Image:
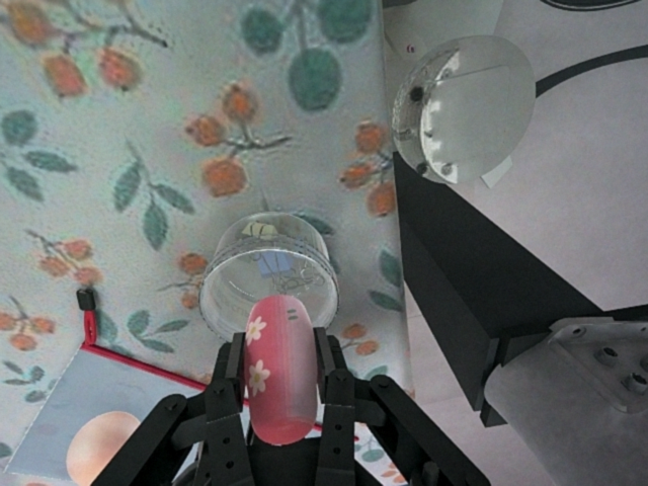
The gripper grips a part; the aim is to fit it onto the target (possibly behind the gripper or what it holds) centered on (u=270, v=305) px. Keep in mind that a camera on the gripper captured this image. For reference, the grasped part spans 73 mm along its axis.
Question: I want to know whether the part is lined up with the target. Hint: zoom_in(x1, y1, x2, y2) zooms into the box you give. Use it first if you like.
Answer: zoom_in(150, 116, 520, 486)
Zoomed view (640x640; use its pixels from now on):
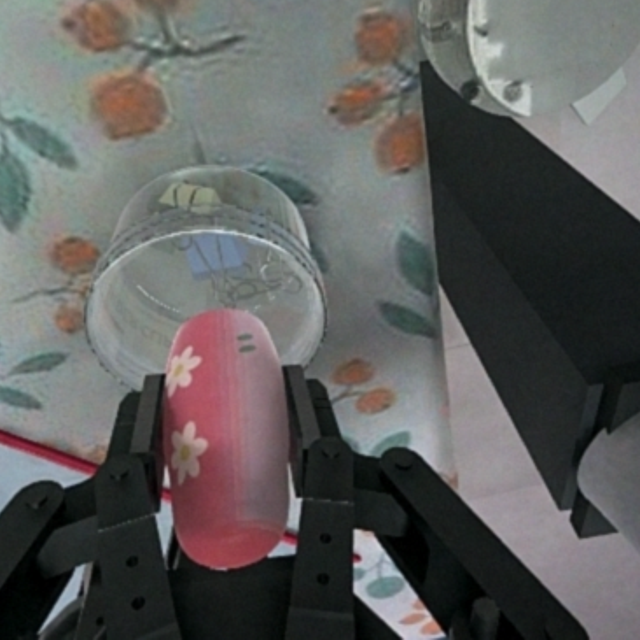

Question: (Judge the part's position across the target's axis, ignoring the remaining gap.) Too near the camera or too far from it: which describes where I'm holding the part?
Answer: Too near the camera.

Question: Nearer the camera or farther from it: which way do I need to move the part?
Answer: Farther from it.

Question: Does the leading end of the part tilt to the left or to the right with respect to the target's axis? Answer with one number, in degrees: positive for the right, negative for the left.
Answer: -4

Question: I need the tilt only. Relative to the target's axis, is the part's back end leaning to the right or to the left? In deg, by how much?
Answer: Right, 4 degrees

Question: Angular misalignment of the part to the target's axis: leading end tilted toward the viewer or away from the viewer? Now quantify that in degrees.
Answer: Toward, 11 degrees

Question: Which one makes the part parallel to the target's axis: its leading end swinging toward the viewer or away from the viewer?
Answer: Away

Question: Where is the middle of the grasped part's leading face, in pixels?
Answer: [221, 338]

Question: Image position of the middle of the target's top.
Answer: [208, 326]

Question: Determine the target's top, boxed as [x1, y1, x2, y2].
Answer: [83, 223, 327, 409]

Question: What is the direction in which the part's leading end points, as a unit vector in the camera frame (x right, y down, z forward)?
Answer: [-0.16, -0.66, 0.74]

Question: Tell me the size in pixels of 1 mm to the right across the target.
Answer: 2.6

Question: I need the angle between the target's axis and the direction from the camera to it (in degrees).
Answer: 42 degrees

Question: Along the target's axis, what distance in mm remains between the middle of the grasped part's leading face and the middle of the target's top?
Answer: 13.1 mm

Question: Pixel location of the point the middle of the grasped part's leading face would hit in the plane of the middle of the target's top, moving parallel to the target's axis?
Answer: [222, 314]
